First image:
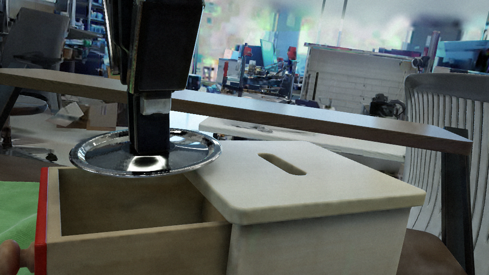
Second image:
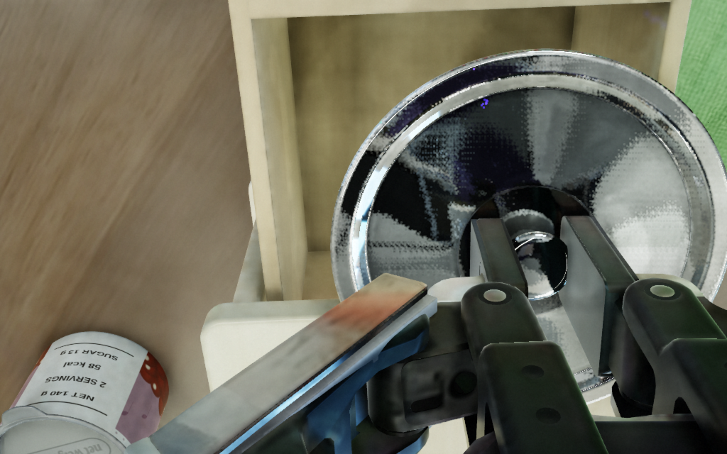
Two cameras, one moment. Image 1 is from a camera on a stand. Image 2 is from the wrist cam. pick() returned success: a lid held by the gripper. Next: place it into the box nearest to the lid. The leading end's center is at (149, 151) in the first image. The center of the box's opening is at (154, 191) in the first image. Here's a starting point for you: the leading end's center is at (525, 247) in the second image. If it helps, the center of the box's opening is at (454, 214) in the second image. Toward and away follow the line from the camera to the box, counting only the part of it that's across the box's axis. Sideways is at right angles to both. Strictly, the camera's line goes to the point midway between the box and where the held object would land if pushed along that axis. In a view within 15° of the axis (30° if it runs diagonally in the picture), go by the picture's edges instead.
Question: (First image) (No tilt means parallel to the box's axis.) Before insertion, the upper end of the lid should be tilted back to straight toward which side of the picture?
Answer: Right

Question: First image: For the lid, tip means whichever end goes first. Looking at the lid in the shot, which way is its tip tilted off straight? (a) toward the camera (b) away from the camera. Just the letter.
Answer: b

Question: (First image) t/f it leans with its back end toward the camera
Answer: true

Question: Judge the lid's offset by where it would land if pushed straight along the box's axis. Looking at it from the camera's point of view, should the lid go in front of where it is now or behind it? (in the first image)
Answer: front

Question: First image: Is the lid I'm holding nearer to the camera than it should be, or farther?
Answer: It's farther than it should be.
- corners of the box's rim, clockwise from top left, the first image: (57, 168), (207, 166), (267, 218), (60, 236)
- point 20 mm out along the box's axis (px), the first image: (157, 162)
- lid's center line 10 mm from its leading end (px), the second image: (533, 264)
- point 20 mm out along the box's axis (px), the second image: (463, 250)
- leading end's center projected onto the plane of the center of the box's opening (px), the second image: (508, 206)
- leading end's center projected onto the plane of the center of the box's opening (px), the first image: (146, 183)
